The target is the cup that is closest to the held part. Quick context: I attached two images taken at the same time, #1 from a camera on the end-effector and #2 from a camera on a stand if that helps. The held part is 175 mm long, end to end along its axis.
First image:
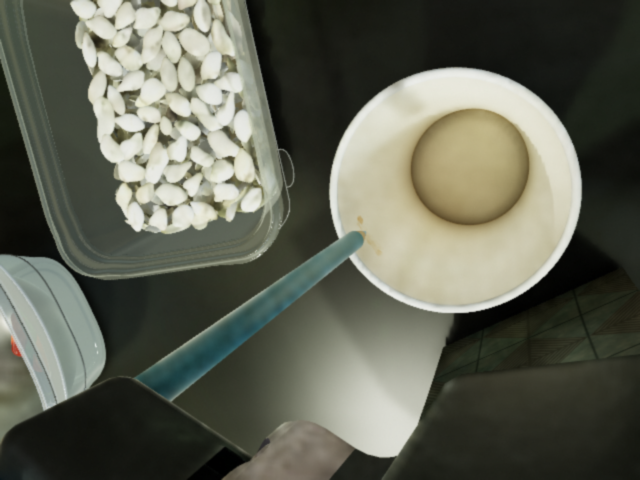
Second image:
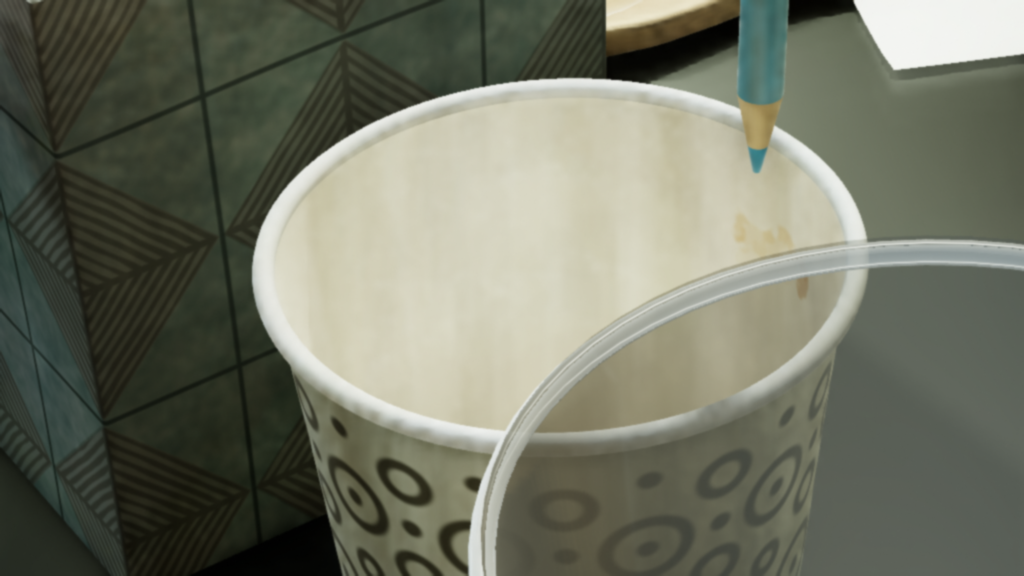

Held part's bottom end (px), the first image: (365, 232)
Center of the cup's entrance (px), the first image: (446, 196)
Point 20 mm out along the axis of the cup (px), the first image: (439, 204)
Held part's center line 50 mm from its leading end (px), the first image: (320, 265)
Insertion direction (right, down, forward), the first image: [0.32, -0.21, 0.93]
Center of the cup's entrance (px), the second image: (559, 244)
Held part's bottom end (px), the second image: (756, 172)
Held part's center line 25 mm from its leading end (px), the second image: (763, 29)
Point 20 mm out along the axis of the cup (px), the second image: (555, 131)
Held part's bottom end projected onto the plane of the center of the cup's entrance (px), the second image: (756, 176)
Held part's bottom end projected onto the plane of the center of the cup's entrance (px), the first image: (365, 231)
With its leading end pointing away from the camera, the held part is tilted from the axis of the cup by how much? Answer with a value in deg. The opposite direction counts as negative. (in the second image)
0
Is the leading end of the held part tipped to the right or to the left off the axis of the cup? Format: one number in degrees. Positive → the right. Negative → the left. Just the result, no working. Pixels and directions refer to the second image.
-1
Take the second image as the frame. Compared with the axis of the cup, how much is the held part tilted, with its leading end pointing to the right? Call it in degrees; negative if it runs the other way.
-1
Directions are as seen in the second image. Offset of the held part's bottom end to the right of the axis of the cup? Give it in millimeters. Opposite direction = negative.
29.0
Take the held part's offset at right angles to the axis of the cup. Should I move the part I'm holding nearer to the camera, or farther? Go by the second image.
I should move it nearer.
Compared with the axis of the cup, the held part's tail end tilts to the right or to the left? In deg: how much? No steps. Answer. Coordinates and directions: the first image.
Left, 1°
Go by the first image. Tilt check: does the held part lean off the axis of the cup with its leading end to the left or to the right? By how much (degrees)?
Right, 1°
